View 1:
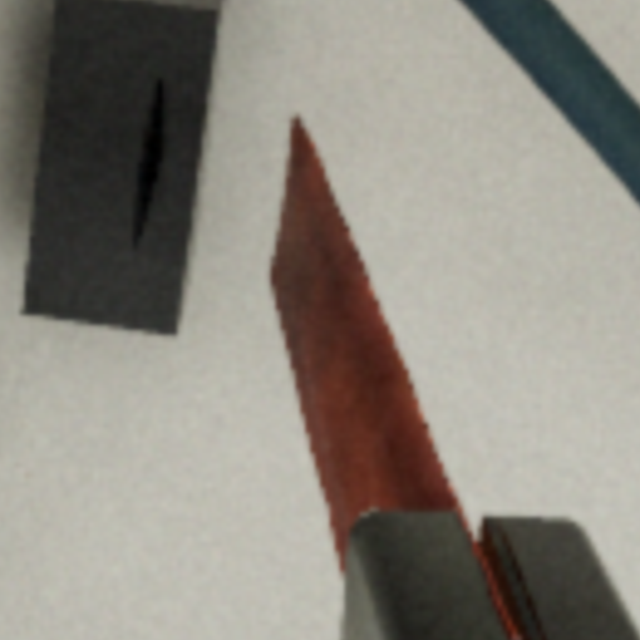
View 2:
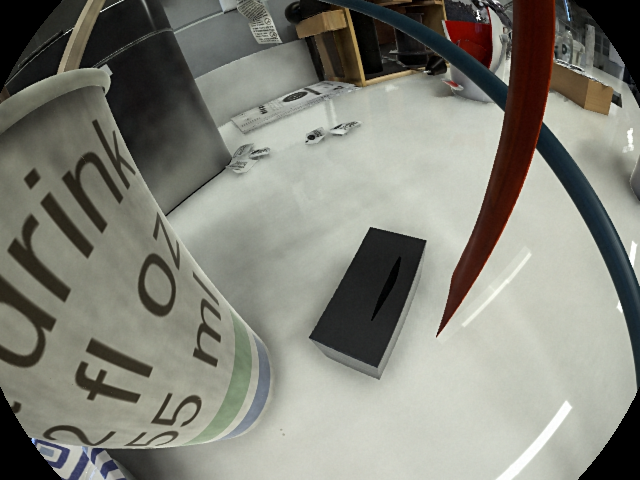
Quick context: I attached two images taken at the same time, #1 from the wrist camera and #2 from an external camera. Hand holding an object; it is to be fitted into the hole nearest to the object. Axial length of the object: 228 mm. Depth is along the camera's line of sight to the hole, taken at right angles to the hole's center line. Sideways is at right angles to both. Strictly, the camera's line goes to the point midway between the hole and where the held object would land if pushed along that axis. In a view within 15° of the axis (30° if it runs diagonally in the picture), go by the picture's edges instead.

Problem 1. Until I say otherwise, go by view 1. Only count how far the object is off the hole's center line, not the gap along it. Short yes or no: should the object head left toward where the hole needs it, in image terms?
Yes

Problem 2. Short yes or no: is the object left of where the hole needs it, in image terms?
No

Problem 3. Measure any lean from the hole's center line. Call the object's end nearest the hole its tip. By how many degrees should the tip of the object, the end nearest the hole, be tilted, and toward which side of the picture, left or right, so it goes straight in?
4° to the right

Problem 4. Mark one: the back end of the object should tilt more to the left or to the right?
left

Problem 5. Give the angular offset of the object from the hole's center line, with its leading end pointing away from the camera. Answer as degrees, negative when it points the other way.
8
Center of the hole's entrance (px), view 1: (149,166)
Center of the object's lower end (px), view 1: (283,196)
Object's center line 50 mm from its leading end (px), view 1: (305,264)
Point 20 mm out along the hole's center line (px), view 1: (136,204)
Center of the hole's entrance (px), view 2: (388,286)
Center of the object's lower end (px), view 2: (446,302)
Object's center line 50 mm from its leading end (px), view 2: (510,151)
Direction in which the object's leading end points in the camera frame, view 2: [0.10, 0.71, 0.70]
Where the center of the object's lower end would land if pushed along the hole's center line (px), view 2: (444,306)
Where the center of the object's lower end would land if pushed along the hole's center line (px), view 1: (284,190)

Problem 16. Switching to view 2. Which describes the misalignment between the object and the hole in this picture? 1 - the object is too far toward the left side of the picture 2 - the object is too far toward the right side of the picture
2

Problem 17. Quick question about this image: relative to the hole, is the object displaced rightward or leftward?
It's displaced rightward.

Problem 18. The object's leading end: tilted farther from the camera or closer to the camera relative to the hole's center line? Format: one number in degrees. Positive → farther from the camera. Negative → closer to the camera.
-7

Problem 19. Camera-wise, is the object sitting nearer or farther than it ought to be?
nearer

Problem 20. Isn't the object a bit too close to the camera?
Yes
